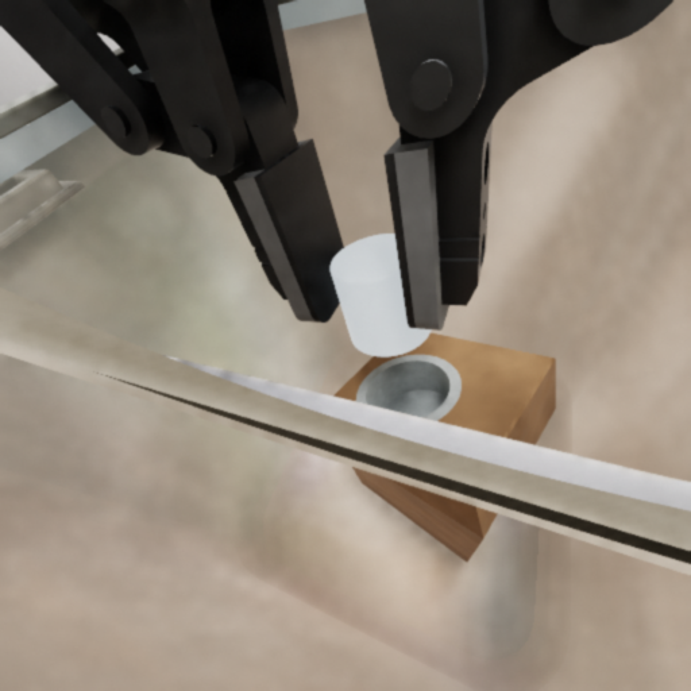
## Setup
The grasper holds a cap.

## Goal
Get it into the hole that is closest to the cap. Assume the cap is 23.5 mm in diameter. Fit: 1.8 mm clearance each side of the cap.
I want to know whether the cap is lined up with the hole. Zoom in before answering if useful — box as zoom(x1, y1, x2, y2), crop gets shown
zoom(280, 260, 520, 500)
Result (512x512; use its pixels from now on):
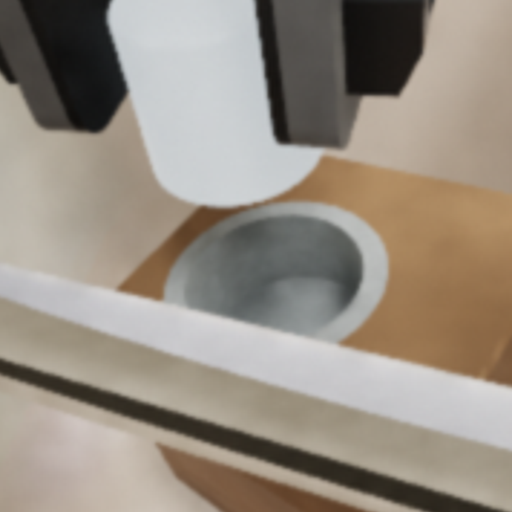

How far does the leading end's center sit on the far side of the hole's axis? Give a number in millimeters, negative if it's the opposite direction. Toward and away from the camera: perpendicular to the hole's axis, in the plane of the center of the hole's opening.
2

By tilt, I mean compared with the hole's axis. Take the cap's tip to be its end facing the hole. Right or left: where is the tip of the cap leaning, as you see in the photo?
left

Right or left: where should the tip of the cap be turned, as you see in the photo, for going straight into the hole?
right

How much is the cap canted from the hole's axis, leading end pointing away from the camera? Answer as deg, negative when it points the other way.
7

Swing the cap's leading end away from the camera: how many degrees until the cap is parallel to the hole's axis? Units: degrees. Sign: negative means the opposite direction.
-7

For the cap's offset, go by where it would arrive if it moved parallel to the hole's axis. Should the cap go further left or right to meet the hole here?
left

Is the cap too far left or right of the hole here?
right
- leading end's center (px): (236, 146)
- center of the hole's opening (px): (270, 275)
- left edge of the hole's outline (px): (184, 301)
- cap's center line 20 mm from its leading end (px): (210, 16)
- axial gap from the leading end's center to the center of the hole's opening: 22 mm
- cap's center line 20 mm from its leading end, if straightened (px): (193, 13)
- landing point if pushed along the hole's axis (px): (274, 264)
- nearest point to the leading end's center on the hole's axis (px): (230, 156)
